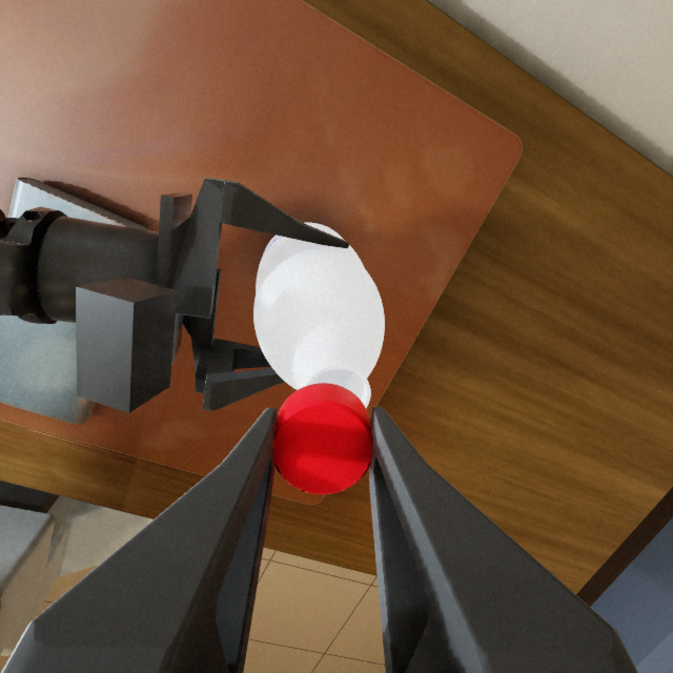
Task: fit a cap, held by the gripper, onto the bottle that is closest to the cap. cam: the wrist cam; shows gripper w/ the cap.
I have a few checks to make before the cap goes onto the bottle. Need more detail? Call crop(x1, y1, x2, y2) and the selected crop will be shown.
crop(240, 340, 410, 510)
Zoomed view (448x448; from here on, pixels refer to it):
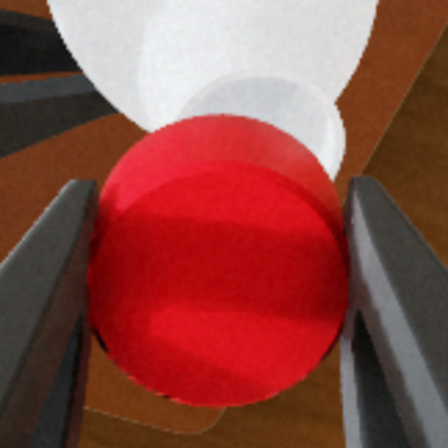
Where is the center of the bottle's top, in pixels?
[257, 148]
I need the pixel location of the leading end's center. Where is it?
[219, 229]
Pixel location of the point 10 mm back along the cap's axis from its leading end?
[219, 268]
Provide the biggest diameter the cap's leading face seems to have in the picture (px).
247 px
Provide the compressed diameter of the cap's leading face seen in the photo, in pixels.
225 px
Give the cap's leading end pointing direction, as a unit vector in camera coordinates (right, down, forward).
[-0.03, -0.23, 0.97]
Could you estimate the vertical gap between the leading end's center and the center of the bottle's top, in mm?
13.9 mm
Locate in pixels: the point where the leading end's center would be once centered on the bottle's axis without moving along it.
[270, 202]
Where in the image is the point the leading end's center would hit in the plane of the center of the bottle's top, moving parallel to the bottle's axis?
[211, 172]
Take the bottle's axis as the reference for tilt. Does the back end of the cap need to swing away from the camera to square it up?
Yes
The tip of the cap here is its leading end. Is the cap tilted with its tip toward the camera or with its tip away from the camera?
It's tilted 8° with its tip away from the camera.
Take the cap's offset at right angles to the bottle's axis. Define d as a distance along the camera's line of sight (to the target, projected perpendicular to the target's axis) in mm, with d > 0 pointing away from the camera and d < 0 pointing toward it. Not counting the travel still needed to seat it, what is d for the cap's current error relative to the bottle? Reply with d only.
2.3
